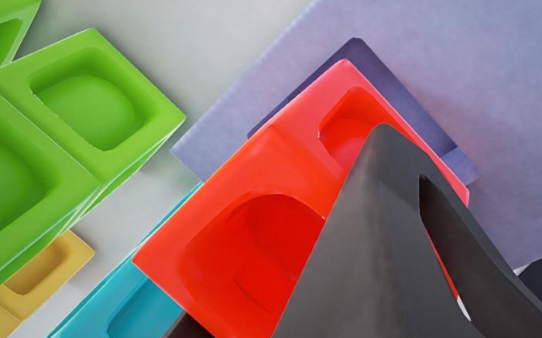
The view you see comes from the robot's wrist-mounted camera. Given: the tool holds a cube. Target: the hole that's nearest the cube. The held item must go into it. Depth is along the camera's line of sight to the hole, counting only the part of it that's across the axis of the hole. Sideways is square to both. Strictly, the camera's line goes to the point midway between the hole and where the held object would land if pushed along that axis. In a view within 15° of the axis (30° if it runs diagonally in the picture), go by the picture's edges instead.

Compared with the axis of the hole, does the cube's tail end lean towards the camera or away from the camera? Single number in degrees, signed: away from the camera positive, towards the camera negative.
-8
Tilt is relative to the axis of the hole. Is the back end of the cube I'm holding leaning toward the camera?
Yes.
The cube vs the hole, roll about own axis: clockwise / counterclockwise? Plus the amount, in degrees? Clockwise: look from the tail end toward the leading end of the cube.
counterclockwise, 2 degrees
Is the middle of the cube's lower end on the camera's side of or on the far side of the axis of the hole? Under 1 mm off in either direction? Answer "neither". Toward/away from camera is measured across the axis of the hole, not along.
far side
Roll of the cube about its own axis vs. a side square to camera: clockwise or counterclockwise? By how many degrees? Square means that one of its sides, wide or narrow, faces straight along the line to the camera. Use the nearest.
clockwise, 17 degrees
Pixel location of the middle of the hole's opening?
(357, 154)
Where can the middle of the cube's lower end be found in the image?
(347, 177)
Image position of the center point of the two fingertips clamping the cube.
(325, 201)
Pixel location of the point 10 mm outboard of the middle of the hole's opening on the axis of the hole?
(345, 175)
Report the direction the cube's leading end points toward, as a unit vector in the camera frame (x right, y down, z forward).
[0.22, -0.42, 0.88]
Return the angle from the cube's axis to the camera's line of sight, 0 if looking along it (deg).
31 degrees
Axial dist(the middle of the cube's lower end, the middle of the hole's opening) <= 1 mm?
no
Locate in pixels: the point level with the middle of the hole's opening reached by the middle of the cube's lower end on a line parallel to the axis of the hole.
(355, 162)
